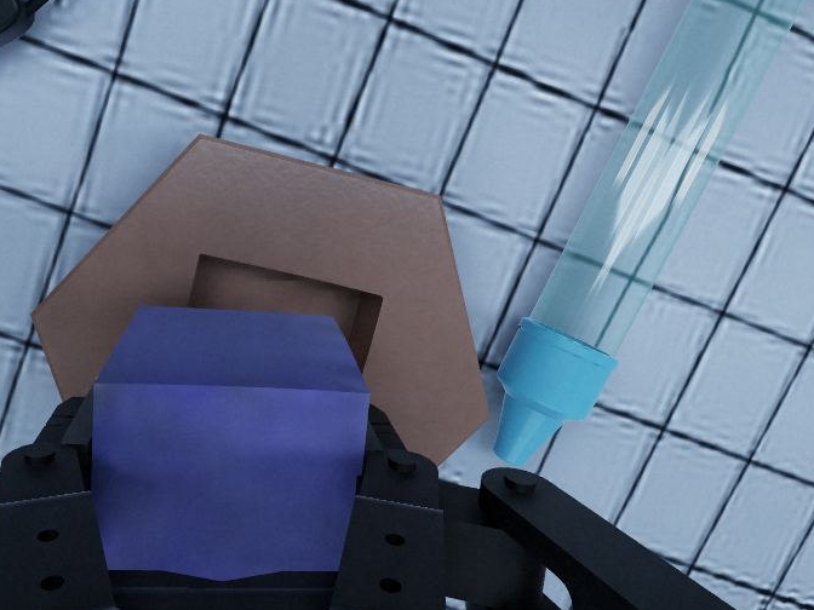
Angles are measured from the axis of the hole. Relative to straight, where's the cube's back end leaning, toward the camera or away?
It's leaning away from the camera.
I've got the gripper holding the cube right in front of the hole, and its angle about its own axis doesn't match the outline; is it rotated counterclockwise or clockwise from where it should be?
It's rotated 10° counterclockwise from where it should be.
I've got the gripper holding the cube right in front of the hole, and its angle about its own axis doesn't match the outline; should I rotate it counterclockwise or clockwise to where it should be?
Rotate it 10° clockwise.
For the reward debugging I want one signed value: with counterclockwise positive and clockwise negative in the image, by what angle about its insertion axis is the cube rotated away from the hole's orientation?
10°
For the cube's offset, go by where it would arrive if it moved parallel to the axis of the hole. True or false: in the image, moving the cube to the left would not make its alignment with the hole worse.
False
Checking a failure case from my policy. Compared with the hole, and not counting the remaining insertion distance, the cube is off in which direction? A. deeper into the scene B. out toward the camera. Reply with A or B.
A
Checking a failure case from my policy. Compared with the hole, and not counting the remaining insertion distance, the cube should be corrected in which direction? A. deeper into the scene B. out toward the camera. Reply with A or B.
B
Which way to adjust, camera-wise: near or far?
Near.
